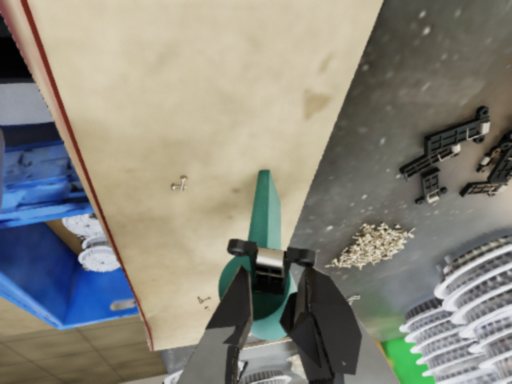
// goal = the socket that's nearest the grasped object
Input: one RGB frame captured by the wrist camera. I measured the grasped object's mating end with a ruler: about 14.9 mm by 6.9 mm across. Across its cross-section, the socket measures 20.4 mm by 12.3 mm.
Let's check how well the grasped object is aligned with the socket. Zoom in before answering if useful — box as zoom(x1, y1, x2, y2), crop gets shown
zoom(220, 220, 360, 360)
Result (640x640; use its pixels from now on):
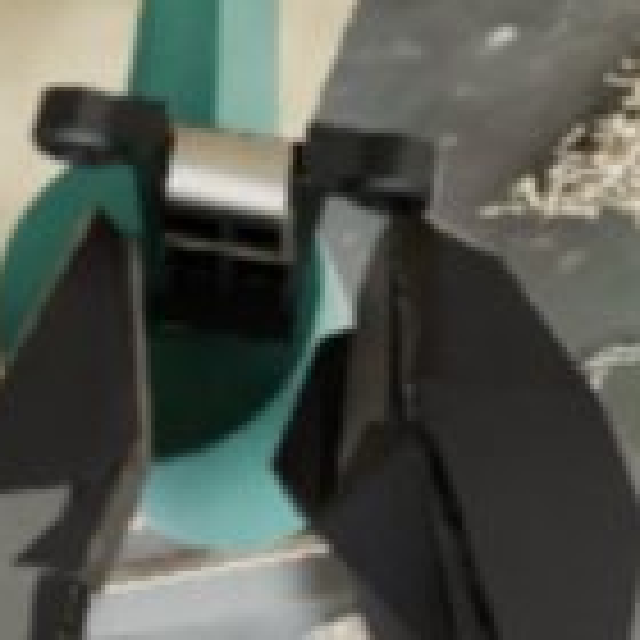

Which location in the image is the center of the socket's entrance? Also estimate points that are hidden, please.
(152, 282)

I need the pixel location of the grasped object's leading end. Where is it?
(224, 303)

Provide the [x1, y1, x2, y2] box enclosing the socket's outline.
[61, 229, 242, 337]

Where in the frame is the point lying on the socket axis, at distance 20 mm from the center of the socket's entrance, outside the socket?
(101, 210)

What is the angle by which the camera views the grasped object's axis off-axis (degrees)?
12

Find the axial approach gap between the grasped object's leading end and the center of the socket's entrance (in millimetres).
8.2

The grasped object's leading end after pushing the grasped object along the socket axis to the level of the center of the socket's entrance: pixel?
(241, 330)

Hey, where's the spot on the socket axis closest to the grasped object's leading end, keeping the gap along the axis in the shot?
(133, 254)

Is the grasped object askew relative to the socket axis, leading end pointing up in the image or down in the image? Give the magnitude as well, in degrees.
9° up

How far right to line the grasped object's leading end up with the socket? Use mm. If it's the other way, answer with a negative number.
-10.1

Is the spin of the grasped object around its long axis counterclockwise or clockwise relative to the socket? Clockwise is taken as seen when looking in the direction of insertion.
clockwise

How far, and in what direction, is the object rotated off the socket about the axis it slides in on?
6 degrees clockwise

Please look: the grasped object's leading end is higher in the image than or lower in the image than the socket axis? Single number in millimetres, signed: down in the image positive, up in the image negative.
+6.5

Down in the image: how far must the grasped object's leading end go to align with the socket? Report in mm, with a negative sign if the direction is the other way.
-6.5

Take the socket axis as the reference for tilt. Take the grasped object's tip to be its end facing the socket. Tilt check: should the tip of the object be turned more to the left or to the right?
right

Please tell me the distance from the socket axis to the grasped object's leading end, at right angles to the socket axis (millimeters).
12.0
